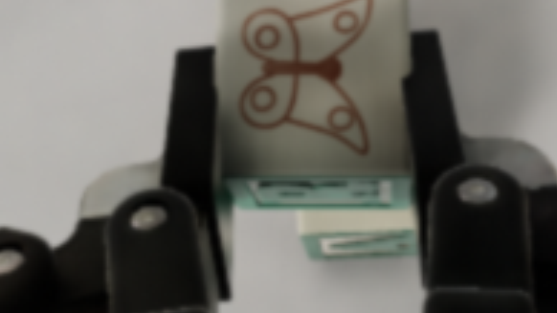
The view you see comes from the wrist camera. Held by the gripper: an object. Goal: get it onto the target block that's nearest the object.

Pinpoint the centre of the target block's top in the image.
(368, 156)

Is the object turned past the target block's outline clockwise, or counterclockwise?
clockwise

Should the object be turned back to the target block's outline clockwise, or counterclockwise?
counterclockwise

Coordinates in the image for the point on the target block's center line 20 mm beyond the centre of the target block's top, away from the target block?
(365, 130)

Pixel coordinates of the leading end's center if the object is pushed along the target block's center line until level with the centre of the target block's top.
(333, 169)

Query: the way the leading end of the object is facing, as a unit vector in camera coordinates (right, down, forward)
[0.10, 0.33, 0.94]

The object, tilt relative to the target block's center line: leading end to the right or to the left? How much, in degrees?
left, 1°

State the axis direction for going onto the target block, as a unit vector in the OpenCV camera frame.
[0.12, 0.36, 0.93]

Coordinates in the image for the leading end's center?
(322, 122)

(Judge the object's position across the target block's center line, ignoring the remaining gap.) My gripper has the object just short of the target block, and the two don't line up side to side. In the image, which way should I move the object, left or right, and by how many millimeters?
Right, 7.0 mm

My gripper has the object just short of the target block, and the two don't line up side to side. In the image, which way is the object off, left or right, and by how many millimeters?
Left, 7.0 mm

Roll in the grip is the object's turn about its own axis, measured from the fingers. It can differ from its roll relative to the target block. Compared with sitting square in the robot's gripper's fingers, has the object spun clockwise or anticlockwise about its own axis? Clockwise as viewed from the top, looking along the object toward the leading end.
clockwise

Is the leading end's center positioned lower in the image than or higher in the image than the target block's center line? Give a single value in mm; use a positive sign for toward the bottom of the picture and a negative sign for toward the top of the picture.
2.6

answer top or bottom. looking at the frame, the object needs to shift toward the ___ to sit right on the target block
top

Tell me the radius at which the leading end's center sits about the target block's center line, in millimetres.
7.5 mm
